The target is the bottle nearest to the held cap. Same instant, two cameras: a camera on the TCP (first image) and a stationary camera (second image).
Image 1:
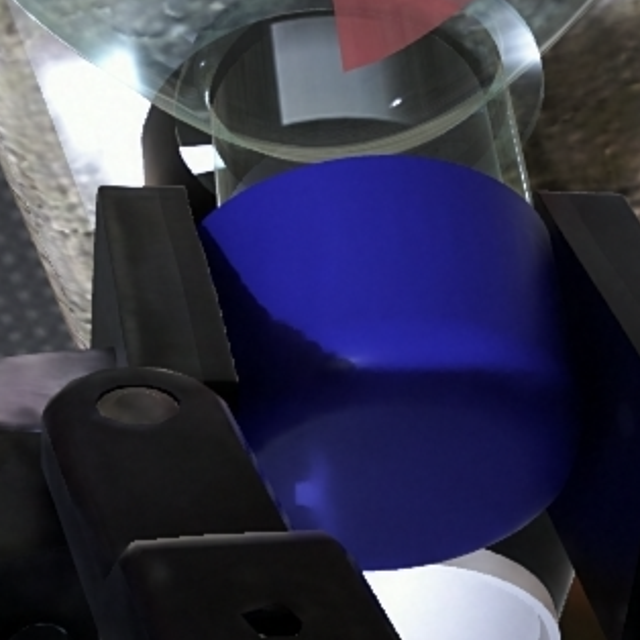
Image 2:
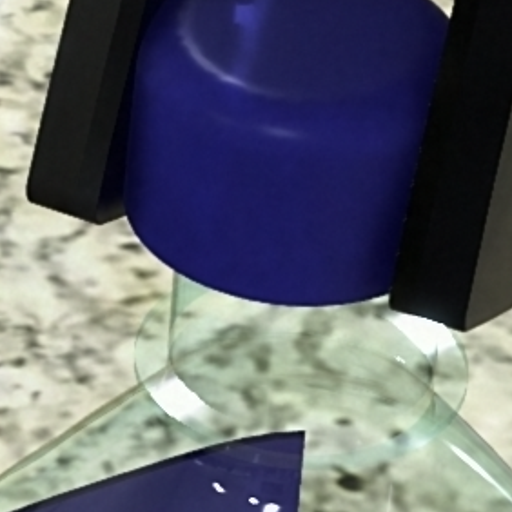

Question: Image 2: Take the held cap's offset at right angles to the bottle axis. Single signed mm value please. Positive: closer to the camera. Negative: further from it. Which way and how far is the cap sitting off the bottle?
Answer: 1.5

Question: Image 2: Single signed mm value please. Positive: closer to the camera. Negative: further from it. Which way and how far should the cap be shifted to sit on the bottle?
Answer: -1.5

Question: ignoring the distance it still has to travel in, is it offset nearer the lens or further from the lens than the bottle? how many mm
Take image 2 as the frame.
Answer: nearer the lens, 1.5 mm

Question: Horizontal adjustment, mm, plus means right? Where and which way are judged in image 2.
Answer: 2.2 mm

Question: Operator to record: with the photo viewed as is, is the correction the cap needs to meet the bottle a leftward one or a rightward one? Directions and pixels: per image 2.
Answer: Rightward
